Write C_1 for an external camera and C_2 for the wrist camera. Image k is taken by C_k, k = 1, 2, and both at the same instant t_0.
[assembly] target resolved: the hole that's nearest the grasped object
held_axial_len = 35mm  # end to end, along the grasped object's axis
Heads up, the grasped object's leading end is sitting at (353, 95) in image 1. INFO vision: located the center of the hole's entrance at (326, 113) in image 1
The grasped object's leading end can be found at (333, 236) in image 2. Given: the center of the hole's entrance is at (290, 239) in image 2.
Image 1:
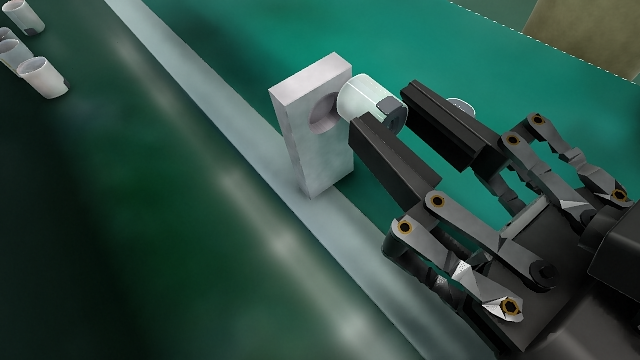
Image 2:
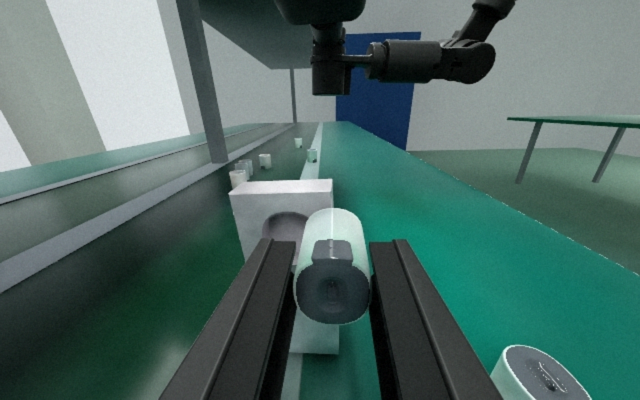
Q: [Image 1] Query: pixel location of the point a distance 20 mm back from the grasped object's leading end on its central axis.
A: (374, 112)
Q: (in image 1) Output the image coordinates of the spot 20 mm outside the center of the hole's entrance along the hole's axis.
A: (346, 132)
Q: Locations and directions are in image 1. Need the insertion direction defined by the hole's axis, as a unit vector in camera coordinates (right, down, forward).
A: [-0.59, -0.66, 0.47]
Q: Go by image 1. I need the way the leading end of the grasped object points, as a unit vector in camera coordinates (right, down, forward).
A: [-0.60, -0.65, 0.47]
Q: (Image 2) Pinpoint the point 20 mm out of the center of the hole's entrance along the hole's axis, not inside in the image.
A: (280, 267)
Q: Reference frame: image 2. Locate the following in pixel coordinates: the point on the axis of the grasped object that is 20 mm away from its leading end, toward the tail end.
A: (332, 264)
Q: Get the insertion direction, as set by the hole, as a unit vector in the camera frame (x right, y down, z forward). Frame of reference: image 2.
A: [0.08, -0.39, 0.92]
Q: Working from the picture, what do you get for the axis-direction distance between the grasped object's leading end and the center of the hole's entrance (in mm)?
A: 0
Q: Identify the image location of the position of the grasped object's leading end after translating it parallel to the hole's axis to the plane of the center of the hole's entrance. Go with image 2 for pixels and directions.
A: (333, 236)
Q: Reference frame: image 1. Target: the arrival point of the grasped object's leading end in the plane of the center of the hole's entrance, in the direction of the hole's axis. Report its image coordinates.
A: (352, 95)
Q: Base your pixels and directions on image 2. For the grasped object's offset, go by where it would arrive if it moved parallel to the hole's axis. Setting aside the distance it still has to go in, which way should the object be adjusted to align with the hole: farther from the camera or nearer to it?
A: Farther
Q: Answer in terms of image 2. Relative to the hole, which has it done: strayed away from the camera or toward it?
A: toward
